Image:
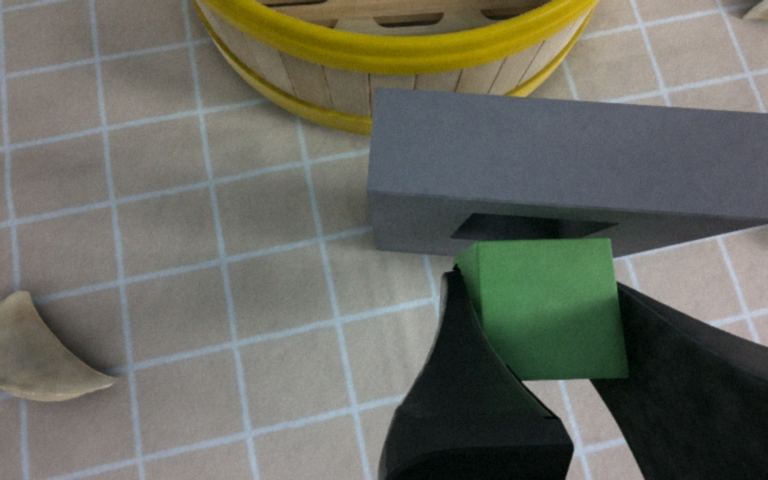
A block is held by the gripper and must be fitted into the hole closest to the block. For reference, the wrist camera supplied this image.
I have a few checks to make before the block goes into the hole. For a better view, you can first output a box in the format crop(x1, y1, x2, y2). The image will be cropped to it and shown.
crop(370, 90, 760, 480)
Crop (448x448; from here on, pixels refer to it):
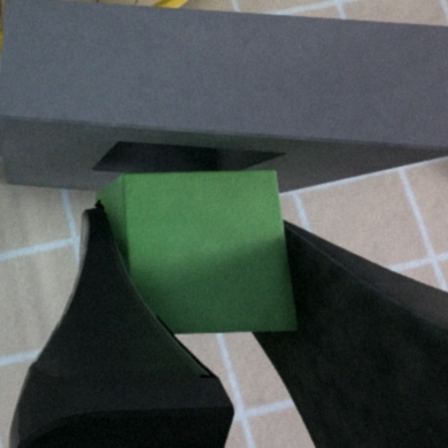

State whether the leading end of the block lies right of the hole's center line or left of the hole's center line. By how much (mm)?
0.1 mm left

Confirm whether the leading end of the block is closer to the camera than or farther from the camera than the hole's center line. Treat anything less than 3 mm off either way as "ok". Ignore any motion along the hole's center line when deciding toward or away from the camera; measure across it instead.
closer

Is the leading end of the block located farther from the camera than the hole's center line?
no

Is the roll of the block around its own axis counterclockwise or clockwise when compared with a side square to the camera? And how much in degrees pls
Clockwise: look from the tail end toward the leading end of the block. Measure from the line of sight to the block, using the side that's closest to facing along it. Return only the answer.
19 degrees clockwise

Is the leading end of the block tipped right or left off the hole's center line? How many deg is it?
6 degrees left

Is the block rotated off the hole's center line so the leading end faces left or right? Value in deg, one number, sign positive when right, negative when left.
-6

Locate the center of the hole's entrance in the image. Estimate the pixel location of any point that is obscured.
[173, 163]

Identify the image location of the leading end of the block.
[172, 182]

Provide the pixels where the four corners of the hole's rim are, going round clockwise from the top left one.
[116, 140], [288, 153], [215, 179], [90, 170]

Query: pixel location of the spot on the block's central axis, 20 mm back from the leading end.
[180, 262]

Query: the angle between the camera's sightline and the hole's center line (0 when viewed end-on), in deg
78

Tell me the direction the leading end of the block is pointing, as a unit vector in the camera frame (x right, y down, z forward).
[-0.03, -0.98, 0.19]

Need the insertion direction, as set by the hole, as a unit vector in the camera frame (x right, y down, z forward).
[0.08, -0.98, 0.17]

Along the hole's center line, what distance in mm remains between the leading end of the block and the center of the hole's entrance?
6.7 mm

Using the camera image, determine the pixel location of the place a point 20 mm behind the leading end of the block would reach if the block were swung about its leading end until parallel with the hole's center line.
[171, 262]

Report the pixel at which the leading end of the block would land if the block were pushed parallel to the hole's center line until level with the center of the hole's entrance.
[173, 157]

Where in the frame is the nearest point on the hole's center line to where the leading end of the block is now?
[173, 187]
